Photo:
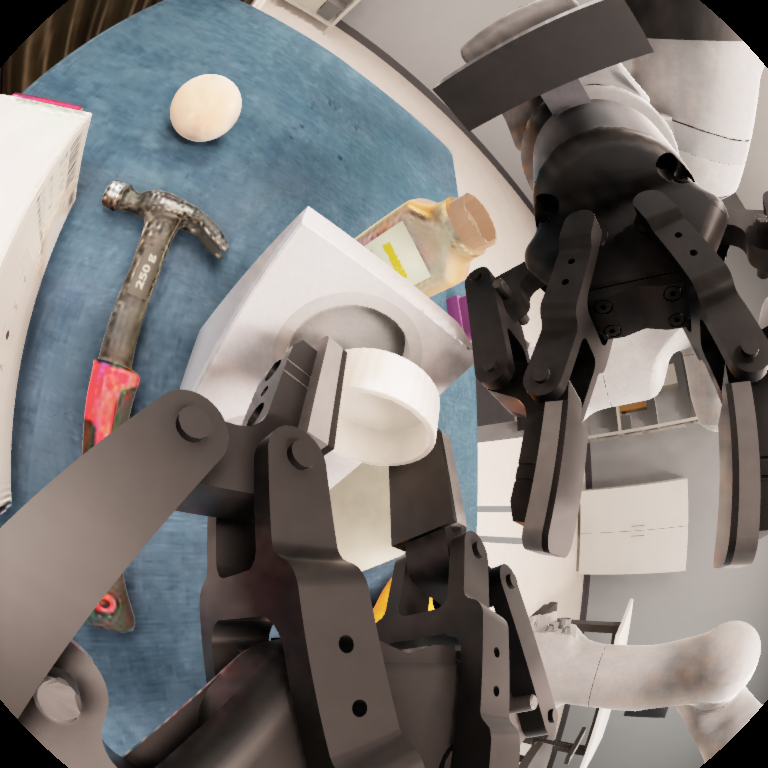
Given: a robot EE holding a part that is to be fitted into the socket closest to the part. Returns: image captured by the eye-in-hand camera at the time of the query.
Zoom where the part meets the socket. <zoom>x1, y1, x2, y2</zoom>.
<zoom>220, 200, 500, 480</zoom>
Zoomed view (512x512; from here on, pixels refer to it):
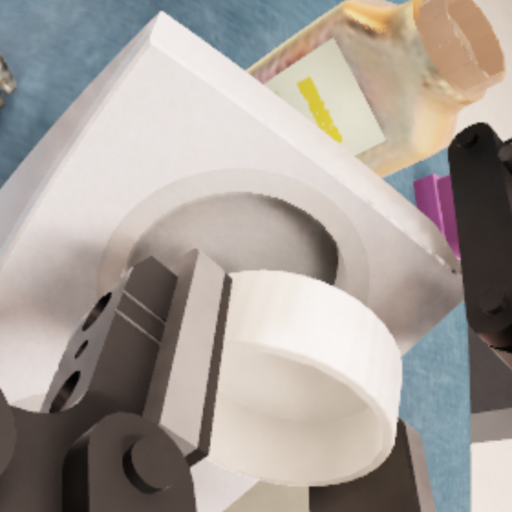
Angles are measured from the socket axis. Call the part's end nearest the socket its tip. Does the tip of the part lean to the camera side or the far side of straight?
It leans to the camera side, by 9°.
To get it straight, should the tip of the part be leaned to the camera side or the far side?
Lean it 9° to the far side.
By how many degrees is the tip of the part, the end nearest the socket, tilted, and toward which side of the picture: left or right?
20° to the right
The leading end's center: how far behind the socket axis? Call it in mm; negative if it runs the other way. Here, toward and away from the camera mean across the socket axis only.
1.6
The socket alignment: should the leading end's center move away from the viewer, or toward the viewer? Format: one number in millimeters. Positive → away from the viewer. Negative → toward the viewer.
-1.6
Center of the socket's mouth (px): (234, 296)
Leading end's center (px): (287, 351)
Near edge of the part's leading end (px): (271, 264)
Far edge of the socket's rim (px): (249, 380)
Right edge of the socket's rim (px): (348, 280)
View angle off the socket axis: 35°
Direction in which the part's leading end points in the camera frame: [0.20, -0.74, 0.64]
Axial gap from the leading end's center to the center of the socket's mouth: 16.7 mm
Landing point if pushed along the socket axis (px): (277, 297)
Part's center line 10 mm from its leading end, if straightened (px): (295, 391)
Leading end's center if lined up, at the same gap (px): (240, 352)
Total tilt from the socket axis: 22°
